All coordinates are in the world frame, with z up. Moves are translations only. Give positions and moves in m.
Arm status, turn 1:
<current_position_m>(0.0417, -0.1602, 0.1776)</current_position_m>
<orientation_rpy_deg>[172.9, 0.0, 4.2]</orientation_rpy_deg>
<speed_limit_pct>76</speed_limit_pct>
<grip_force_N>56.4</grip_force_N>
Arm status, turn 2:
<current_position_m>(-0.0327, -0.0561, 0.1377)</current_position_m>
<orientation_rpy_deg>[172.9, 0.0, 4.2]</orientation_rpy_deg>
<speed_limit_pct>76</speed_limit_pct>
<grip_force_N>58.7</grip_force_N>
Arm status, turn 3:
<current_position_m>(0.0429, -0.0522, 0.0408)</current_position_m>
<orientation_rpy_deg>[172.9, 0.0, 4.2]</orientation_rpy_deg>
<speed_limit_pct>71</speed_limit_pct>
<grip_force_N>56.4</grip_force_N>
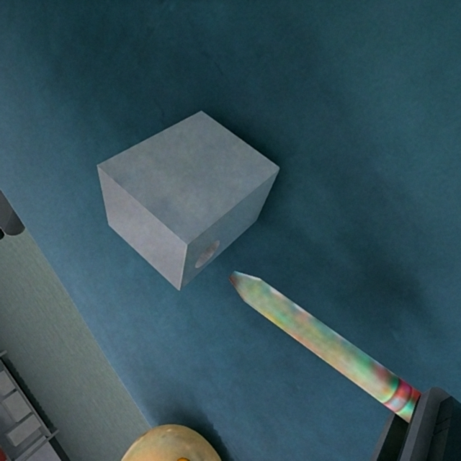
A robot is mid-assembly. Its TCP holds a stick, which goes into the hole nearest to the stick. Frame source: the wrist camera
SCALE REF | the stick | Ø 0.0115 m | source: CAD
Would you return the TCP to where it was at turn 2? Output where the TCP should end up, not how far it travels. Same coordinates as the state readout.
(-0.0327, -0.0561, 0.1377)
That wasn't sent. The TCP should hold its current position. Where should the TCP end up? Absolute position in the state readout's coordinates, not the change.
(0.0429, -0.0522, 0.0408)
